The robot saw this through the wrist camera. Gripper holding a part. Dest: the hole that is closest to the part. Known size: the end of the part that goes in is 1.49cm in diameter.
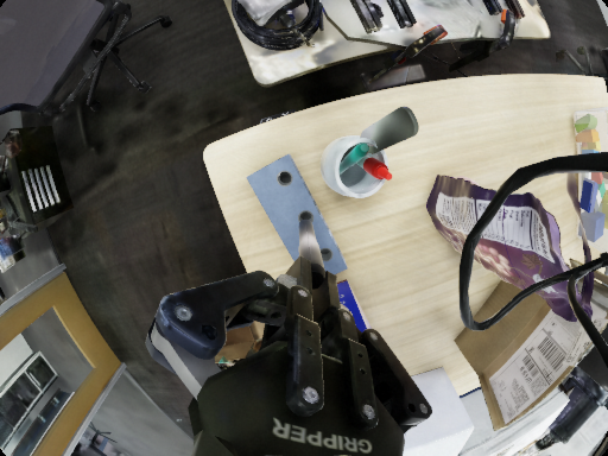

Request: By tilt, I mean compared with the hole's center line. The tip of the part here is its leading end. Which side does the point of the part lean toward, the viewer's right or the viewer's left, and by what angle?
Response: The viewer's left, 2.7°
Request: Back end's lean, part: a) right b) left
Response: a
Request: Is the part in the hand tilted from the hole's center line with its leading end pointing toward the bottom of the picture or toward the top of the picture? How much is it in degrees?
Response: 0.3° up
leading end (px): [305, 225]
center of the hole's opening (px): [305, 218]
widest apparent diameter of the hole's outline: 13 px
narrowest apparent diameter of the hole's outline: 13 px
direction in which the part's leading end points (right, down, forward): [-0.04, -0.30, 0.95]
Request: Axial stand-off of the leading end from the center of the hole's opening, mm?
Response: Can't tell exactly from nearly end-on: probably 16 to 47 mm. A side view would settle it.
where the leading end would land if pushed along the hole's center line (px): [305, 218]
